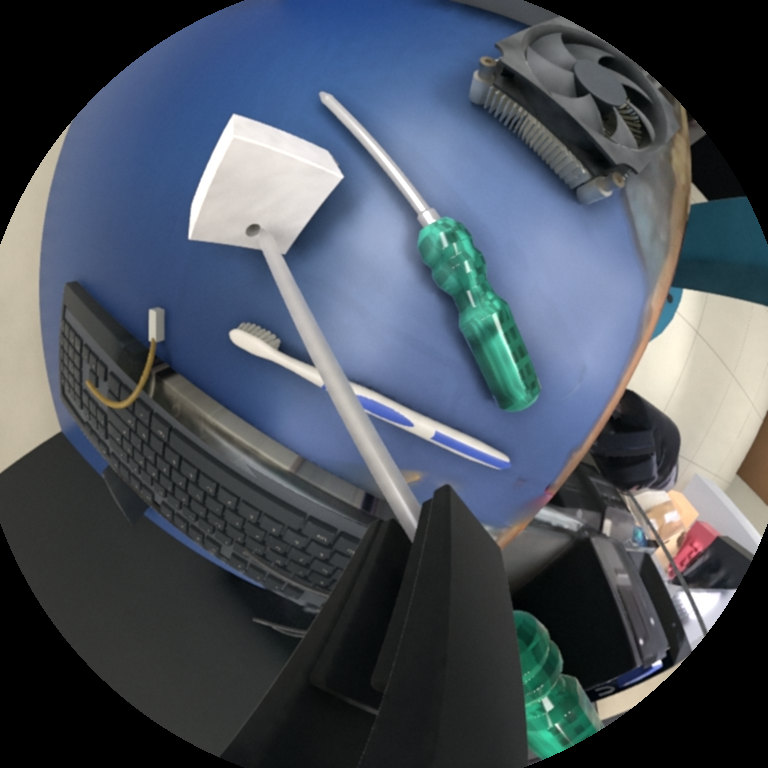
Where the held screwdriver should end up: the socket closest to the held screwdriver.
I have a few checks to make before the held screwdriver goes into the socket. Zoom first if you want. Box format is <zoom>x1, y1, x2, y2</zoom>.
<zoom>210, 180, 310, 280</zoom>
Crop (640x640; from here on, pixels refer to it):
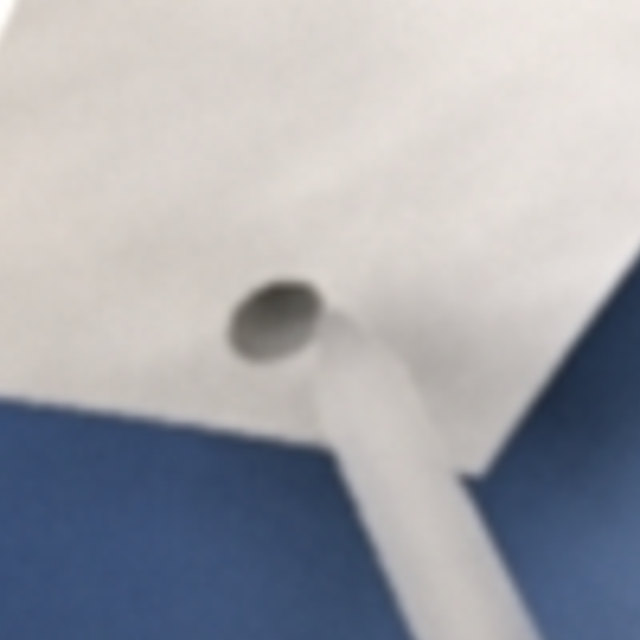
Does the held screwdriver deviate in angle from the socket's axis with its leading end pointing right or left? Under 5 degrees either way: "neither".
left
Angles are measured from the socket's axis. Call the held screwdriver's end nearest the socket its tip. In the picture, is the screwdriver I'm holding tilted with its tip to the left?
Yes
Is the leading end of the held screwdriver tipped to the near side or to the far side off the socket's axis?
far side
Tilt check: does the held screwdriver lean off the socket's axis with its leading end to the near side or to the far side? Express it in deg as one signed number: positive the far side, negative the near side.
10
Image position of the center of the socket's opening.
(276, 322)
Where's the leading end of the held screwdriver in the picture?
(328, 320)
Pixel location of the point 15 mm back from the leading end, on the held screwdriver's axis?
(382, 429)
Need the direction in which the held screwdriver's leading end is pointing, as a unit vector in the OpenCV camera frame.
[-0.50, -0.80, 0.33]
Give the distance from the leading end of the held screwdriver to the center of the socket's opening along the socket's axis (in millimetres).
1.5
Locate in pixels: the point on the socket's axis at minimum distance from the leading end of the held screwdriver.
(278, 335)
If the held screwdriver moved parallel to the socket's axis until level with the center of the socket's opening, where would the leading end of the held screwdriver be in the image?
(325, 306)
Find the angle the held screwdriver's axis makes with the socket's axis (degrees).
12
